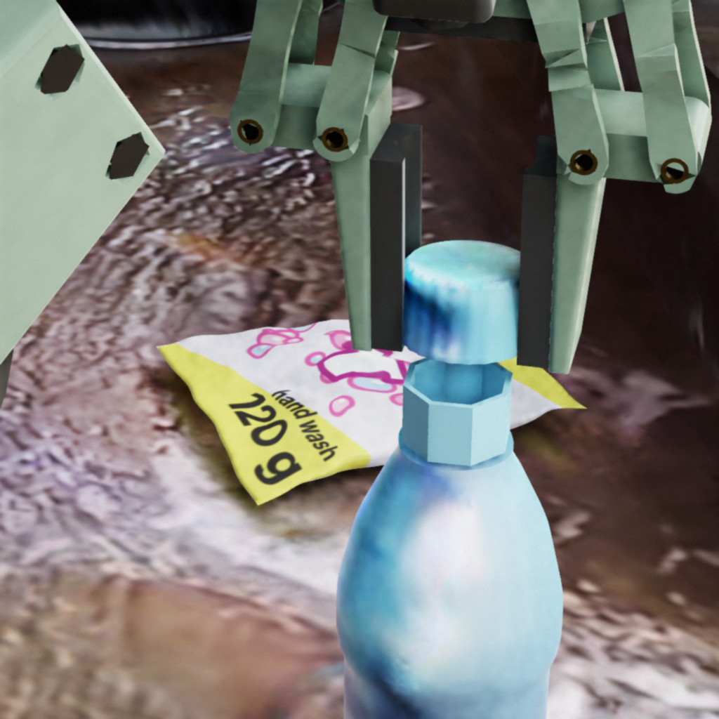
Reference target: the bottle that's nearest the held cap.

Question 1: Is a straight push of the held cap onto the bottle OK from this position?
No. Swing the held cap's rear end 7 degrees nearer to the camera, pivoting on its lower end. Move the held cap 1.4 mm to the left and 8.2 mm nearer to the camera. Then slide it straight on.
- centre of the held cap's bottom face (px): (465, 338)
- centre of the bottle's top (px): (457, 378)
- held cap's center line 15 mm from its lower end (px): (467, 279)
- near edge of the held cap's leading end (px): (464, 365)
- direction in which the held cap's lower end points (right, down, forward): [-0.02, 0.92, 0.40]
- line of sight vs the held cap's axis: 67 degrees
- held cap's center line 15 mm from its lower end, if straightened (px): (467, 283)
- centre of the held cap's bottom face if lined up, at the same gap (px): (458, 355)
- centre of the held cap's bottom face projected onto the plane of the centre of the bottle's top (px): (464, 361)
